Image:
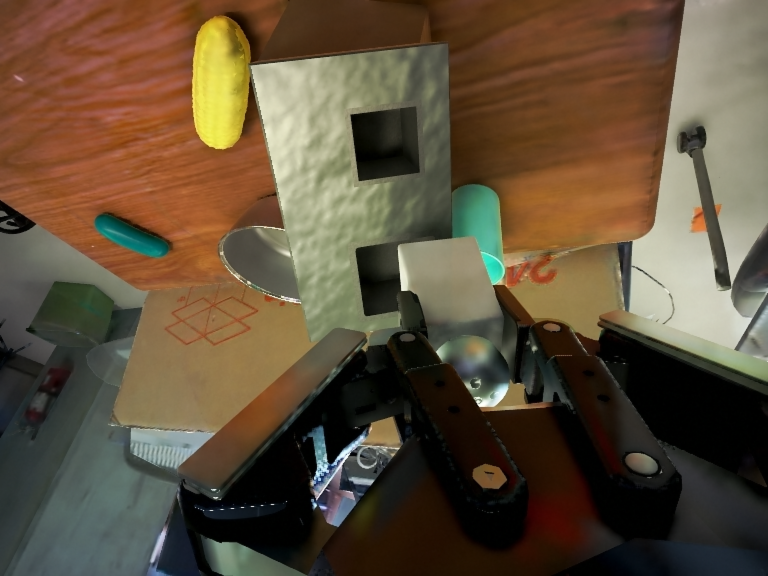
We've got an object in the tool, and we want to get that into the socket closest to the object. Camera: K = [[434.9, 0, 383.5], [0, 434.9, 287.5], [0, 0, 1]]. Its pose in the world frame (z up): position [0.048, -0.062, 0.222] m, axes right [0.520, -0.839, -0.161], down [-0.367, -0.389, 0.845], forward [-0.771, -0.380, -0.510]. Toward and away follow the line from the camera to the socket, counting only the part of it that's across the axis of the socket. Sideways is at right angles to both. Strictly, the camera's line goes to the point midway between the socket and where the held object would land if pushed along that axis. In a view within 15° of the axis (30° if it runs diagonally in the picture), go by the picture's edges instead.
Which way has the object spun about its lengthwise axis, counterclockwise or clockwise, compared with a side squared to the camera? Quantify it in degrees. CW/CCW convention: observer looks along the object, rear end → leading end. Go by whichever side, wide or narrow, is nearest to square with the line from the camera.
clockwise, 13 degrees
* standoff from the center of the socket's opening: 13 mm
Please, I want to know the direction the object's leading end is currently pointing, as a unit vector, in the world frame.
[-0.48, -0.07, -0.87]
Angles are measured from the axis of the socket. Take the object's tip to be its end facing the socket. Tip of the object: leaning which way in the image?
Right
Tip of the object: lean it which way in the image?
Left
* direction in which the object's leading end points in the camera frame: [-0.05, -0.53, 0.84]
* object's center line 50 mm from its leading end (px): (459, 341)
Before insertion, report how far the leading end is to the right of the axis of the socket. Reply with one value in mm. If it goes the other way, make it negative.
17
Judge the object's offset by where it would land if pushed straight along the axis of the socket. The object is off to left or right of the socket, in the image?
Right
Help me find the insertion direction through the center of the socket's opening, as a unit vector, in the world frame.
[-0.58, 0.00, -0.81]
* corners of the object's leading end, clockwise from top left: (397, 243), (475, 234), (474, 299), (402, 307)
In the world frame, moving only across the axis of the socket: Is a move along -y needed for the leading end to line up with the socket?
no
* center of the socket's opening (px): (398, 277)
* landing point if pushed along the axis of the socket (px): (430, 261)
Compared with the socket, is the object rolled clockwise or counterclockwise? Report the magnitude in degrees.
0 degrees
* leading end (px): (437, 272)
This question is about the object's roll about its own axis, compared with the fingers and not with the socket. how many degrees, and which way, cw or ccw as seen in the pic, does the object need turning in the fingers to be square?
3° cw
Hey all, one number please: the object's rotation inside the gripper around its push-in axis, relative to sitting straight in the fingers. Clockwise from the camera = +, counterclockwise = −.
-3°
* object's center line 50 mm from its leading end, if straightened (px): (475, 333)
